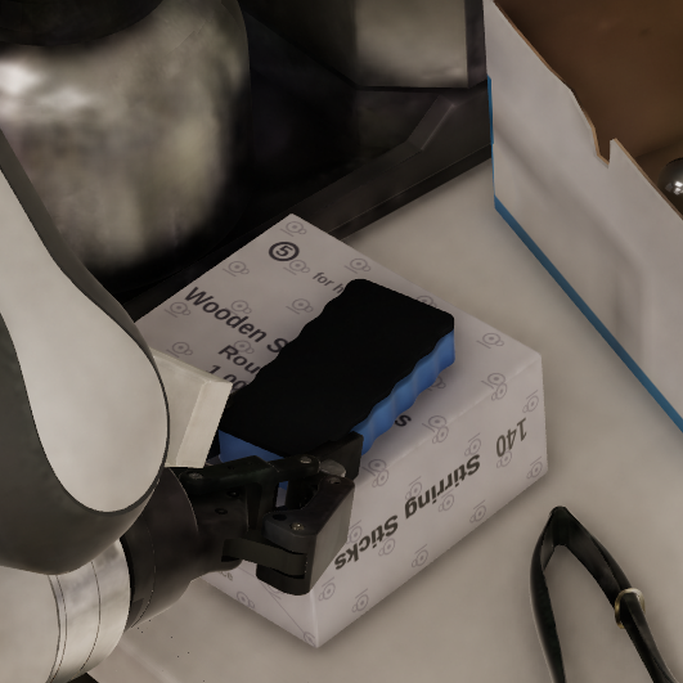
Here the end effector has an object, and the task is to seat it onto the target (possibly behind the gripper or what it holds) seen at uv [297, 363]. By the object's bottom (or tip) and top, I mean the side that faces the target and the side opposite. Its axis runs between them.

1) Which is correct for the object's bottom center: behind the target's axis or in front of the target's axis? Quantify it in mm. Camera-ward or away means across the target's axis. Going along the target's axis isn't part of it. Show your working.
Bottom at (338, 408), target at (297, 363)
Gap along the axis ≈ 1.8 mm
Pushed straight on, it lands at (338, 411)
Its miss has a component of 50.6 px toward the viewer
Scale that way ≈ 1.58 px/mm
Offset = 50.6 / 1.58 = 32.0 mm
Answer: 32.0 mm in front
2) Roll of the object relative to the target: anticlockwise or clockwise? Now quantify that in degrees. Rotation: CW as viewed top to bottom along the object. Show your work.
Across its bottom, its midline runs from (287, 386) to (390, 430)
Matched to the target, that would run from (293, 381) to (384, 435)
So it's rolled about 9° anticlockwise
Answer: 9° anticlockwise
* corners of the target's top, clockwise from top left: (54, 375), (291, 210), (541, 352), (304, 528)
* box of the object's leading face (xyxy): [213, 315, 461, 504]
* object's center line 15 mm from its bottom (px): (336, 381)
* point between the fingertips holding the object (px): (305, 430)
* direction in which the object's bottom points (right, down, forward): [0.04, 0.76, 0.65]
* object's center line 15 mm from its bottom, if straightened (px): (336, 380)
